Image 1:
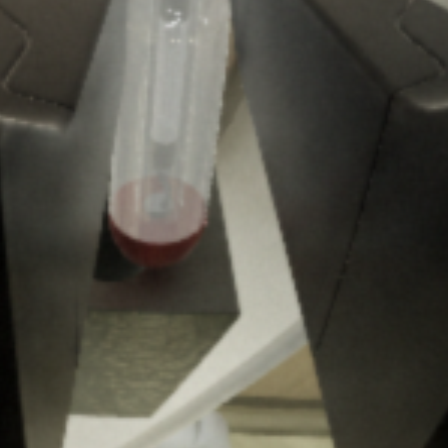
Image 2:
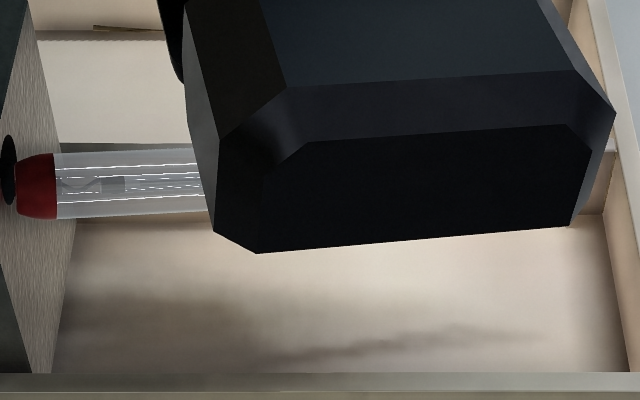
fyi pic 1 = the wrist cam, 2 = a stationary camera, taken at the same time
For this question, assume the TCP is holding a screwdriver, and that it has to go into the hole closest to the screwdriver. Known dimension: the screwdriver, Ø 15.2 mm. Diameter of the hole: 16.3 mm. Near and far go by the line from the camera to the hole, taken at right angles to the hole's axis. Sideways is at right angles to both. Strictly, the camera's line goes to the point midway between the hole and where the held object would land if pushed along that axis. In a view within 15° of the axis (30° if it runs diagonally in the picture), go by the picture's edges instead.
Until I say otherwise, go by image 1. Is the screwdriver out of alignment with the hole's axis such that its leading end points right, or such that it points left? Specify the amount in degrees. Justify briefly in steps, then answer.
Leading end at (155, 243)
30 mm back along its center line: (167, 108)
If it were straight, that would be at (216, 133)
The difference has a component of 54.8 px left
At about 7.12 px/mm, that's 54.8 / 7.12 = 7.7 mm
Its rear end leans asin(7.7 / 30) = 15° that way, so its leading end points right
Answer: right, 15 degrees

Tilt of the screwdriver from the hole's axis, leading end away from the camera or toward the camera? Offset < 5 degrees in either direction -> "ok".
ok
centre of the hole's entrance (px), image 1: (104, 240)
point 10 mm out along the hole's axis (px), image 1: (120, 208)
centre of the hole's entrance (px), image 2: (8, 169)
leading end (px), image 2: (15, 188)
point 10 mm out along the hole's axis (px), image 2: (52, 169)
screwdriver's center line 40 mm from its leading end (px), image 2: (191, 179)
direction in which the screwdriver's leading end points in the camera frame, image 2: [-0.97, 0.05, -0.24]
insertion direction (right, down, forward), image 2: [-1.00, 0.01, 0.02]
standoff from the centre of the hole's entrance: 3.0 mm
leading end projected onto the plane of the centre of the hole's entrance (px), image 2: (2, 188)
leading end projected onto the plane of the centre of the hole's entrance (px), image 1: (149, 251)

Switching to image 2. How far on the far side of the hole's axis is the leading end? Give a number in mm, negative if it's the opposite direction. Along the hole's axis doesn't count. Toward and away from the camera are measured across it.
-6.4

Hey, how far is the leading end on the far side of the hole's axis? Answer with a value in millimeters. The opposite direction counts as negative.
-6.4

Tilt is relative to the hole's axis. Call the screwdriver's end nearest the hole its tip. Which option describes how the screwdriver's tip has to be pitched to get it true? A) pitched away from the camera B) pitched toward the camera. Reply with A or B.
A

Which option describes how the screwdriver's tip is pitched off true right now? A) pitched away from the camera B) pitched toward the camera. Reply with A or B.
B
